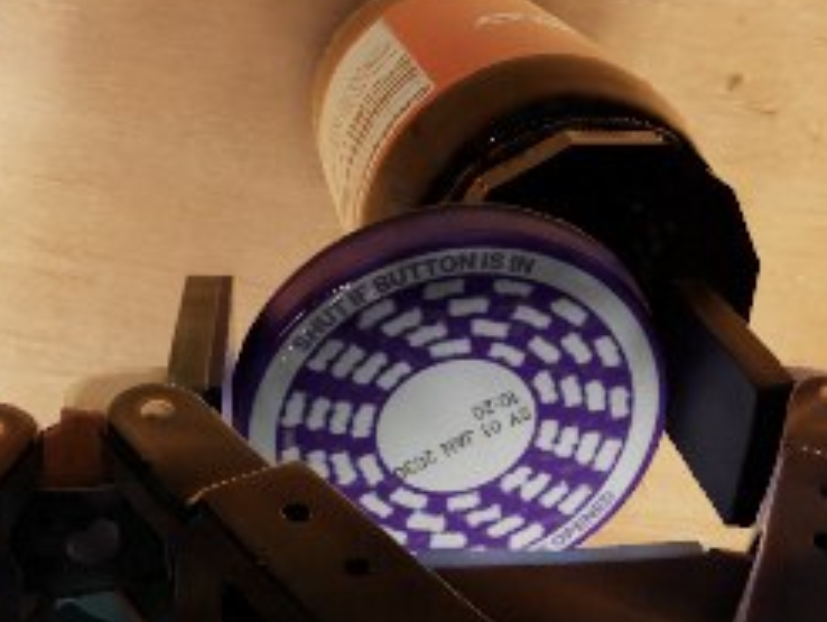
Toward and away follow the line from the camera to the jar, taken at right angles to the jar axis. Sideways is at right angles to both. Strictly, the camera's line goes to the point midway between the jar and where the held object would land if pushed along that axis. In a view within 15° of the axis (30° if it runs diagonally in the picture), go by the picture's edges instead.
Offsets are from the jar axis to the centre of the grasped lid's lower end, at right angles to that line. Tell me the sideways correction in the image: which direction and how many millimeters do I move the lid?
Right, 27.6 mm
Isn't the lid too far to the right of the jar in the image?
No
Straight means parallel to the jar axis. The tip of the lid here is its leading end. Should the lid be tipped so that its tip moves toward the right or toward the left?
Its tip should move toward the left.
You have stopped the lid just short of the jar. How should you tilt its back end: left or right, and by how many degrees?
Right, 3°
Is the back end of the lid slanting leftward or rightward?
It slants leftward.
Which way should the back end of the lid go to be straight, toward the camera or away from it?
Toward the camera, by 2°.
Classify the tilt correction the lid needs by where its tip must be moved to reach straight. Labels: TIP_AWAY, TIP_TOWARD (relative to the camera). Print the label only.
TIP_AWAY
